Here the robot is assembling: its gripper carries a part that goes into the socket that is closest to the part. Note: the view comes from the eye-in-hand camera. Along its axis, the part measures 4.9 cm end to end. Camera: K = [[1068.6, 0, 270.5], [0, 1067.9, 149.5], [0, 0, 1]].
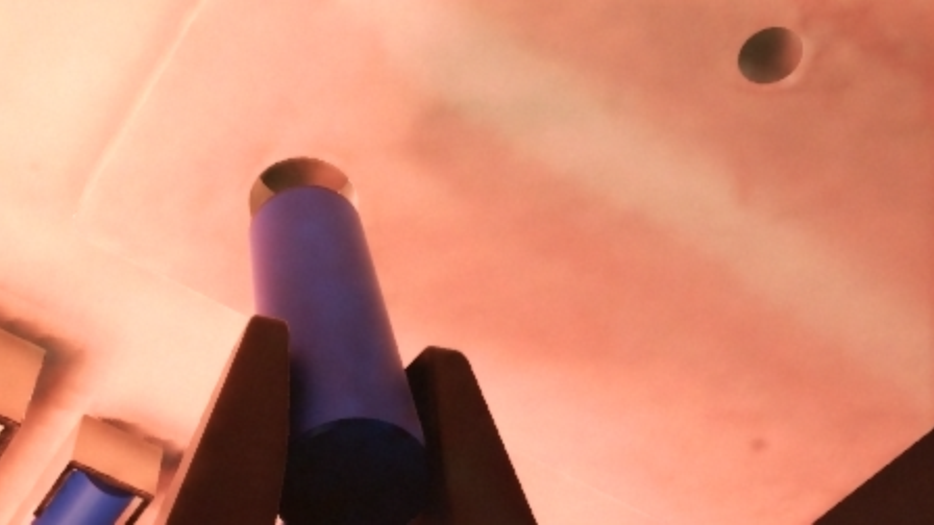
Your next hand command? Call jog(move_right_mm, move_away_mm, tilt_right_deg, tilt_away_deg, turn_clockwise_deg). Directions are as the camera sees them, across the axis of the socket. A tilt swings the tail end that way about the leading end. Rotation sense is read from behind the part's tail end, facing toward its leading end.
jog(-0.5, 10.3, -6, 5, 0)
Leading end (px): (305, 234)
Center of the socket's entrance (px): (303, 204)
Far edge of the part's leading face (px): (304, 283)
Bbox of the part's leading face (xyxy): [248, 183, 362, 283]
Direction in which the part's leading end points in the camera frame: [-0.06, -0.42, 0.91]
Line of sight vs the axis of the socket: 33 deg
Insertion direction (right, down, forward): [0.05, -0.50, 0.87]
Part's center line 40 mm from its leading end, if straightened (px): (298, 451)
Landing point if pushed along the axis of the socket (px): (308, 148)
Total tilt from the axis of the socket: 8 deg
